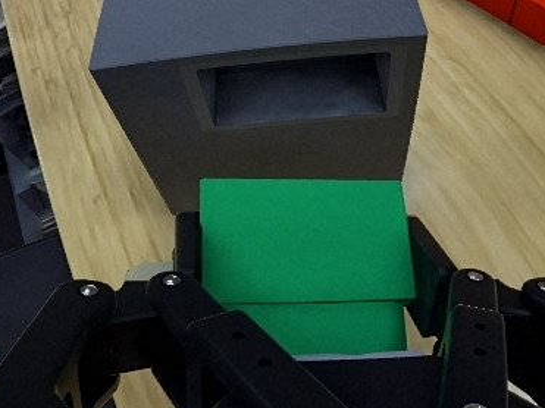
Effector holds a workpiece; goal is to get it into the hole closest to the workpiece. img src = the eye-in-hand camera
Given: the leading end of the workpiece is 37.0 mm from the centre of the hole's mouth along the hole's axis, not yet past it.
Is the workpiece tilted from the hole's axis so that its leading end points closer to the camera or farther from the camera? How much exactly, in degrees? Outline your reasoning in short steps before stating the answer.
If it were straight, the workpiece would be seen about 62° from end-on
It's seen about 66° from end-on
Its tail end leans 66 - 62 = 4° farther from the camera, so its leading end points closer to the camera
Final answer: 4° closer

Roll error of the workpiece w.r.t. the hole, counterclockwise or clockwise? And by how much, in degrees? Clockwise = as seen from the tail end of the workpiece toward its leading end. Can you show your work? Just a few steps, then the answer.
Across its leading end, its midline runs from [199, 199] to [386, 201]
Matched to the hole, that would run from [202, 208] to [391, 192]
So it's rolled about 13° clockwise
Final answer: 13° clockwise

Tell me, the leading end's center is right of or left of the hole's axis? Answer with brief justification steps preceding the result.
Leading end at [296, 200], hole at [296, 91]
Gap along the axis ≈ 37.0 mm
Pushed straight in, it lands at [290, 110]
Its miss has a component of 7.7 px left
Scale that way ≈ 2.81 px/mm
Offset = 7.7 / 2.81 = 2.7 mm
Final answer: left

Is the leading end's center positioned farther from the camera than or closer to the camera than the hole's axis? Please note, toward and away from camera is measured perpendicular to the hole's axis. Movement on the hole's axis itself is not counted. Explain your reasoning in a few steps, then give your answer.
Leading end at [296, 200], hole at [296, 91]
Gap along the axis ≈ 37.0 mm
Pushed straight in, it lands at [290, 110]
Its miss has a component of 18.5 px farther from the camera
Scale that way ≈ 1.75 px/mm
Offset = 18.5 / 1.75 = 10.6 mm
Final answer: farther

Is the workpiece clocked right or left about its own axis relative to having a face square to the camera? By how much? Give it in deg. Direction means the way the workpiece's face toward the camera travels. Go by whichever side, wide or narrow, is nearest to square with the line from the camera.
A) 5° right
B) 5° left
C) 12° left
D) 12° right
D

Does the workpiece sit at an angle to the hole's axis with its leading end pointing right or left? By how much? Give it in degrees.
1° left

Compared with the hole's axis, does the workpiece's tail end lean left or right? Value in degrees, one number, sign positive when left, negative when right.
-1
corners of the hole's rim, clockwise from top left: [195, 69], [391, 51], [385, 112], [214, 126]
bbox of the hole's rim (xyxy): [195, 51, 391, 126]
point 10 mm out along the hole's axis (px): [298, 114]
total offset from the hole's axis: 10.9 mm
